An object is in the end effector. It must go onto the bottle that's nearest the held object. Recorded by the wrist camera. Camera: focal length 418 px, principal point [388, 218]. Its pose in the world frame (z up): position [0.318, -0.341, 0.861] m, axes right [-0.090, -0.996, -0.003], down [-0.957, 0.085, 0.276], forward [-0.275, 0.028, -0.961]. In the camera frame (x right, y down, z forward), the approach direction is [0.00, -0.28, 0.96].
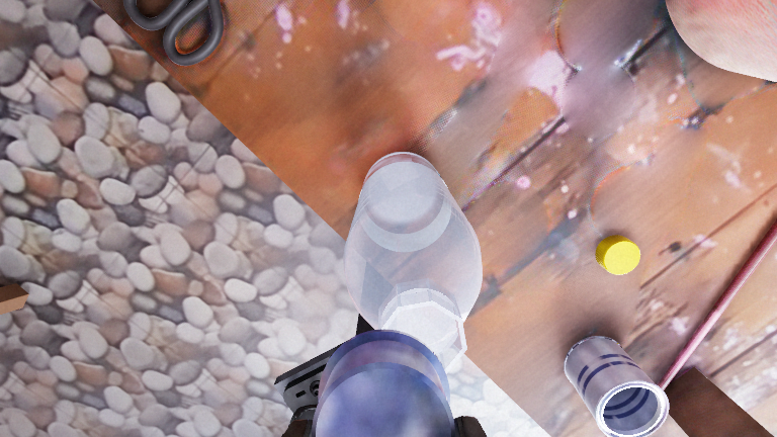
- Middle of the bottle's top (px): [422, 341]
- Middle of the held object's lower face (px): [384, 393]
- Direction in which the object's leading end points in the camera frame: [0.00, -0.02, 1.00]
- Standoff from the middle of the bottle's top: 2.16 cm
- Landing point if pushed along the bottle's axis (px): [385, 345]
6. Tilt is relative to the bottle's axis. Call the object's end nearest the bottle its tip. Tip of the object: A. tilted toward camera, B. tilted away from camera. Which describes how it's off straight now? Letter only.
B
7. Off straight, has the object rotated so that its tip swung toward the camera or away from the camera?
Away from the camera
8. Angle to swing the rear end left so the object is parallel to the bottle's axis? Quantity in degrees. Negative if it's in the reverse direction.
1
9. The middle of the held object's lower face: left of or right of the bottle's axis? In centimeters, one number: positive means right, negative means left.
-1.15
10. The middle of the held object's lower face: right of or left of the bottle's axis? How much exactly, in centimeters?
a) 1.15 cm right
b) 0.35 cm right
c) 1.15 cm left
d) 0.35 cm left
c
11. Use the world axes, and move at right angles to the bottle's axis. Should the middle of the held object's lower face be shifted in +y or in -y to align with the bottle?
-y
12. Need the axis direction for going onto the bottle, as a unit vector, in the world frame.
[0.00, 0.00, -1.00]
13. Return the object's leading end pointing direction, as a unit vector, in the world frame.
[-0.26, 0.03, -0.97]
